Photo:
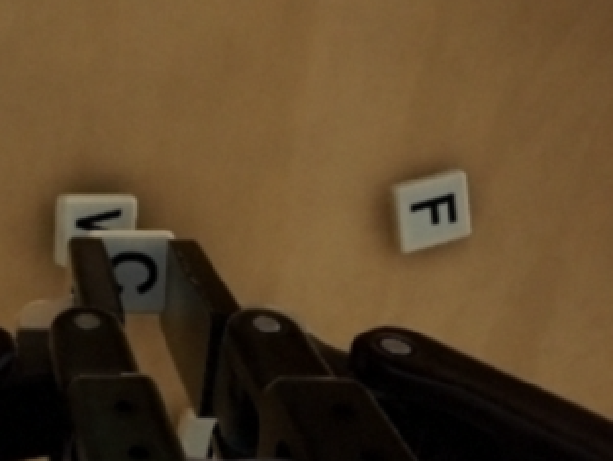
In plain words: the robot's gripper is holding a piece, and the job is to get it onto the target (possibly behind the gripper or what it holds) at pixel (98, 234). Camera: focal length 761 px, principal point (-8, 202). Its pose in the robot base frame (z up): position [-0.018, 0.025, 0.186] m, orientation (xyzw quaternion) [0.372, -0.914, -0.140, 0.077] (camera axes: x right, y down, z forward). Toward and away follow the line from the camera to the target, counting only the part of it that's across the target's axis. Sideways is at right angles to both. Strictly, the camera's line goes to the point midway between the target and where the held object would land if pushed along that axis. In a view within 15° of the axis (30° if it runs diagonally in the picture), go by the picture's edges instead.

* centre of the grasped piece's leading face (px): (127, 268)
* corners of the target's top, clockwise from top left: (62, 198), (138, 198), (133, 269), (59, 269)
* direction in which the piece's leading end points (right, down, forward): [0.00, -0.27, 0.96]
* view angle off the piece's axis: 23°
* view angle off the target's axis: 23°
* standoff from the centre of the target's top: 20.6 mm
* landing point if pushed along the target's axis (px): (110, 236)

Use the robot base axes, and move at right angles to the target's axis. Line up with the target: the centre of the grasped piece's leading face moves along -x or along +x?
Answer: +x

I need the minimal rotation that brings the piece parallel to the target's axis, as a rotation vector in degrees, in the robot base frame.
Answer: [0, -3, 0]

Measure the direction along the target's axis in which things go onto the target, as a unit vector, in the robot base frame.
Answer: [0.00, 0.00, -1.00]

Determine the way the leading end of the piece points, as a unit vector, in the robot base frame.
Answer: [-0.06, 0.00, -1.00]

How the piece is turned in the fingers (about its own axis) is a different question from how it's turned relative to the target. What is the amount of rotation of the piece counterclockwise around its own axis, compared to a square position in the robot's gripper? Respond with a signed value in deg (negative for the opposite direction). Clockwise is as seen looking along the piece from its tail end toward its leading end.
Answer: 0

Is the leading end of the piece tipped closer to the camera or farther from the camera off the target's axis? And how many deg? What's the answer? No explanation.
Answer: 3° farther

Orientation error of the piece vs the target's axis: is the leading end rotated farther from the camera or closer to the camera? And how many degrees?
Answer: 3° farther

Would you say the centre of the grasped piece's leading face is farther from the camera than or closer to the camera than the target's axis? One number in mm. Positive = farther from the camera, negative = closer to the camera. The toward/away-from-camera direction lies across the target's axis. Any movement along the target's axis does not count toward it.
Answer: 1.8

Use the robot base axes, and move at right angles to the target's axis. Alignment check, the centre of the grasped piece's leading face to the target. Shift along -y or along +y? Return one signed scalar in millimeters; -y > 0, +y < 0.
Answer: -1.9
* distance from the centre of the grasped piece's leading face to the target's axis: 3.1 mm
